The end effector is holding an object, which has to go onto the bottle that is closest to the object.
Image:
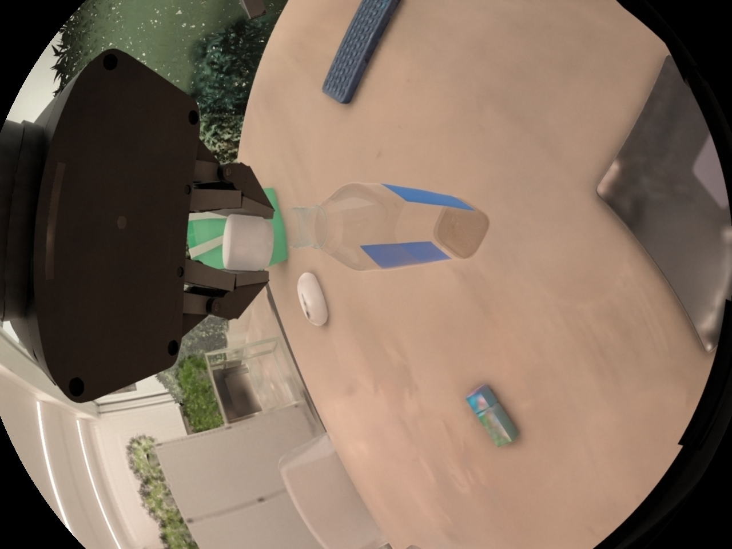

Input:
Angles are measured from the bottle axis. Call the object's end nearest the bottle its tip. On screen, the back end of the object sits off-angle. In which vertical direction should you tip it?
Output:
Down

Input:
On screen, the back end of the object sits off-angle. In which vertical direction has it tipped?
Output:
Up

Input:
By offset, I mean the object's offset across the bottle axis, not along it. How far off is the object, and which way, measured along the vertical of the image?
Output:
9.3 mm toward the bottom
